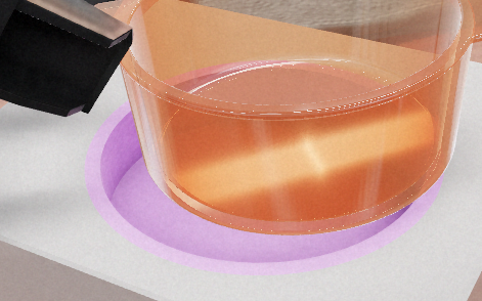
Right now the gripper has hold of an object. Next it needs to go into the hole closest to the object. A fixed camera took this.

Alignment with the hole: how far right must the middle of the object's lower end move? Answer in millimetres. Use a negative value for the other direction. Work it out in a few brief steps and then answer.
Leading end at x=295, y=140, hole at x=260, y=152
Gap along the axis ≈ 1.6 mm
Pushed straight in, it lands at x=295, y=145
Its miss has a component of 34.8 px right
Scale that way ≈ 3.76 px/mm
Offset = 34.8 / 3.76 = 9.3 mm
Answer: -9.3

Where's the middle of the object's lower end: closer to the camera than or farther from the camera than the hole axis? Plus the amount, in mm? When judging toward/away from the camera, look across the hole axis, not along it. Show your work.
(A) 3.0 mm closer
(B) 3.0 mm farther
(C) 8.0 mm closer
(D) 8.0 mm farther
Leading end at x=295, y=140, hole at x=260, y=152
Gap along the axis ≈ 1.6 mm
Pushed straight in, it lands at x=295, y=145
Its miss has a component of 6.7 px farther from the camera
Scale that way ≈ 2.2 px/mm
Offset = 6.7 / 2.2 = 3.0 mm
Answer: B

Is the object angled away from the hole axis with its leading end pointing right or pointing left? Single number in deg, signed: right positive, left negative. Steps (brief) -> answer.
Leading end at x=295, y=140
30 mm back along its center line: x=290, y=42
If it were straight, that would be at x=295, y=42
The difference has a component of 4.7 px left
At about 4.06 px/mm, that's 4.7 / 4.06 = 1.2 mm
Its top leans asin(1.2 / 30) = 2° that way, so its leading end points right
Answer: 2
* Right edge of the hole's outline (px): x=426, y=149
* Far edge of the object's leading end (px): x=292, y=62
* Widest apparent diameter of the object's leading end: 306 px
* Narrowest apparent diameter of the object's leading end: 176 px
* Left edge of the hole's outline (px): x=101, y=154
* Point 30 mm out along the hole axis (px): x=257, y=55
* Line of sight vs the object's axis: 55 deg
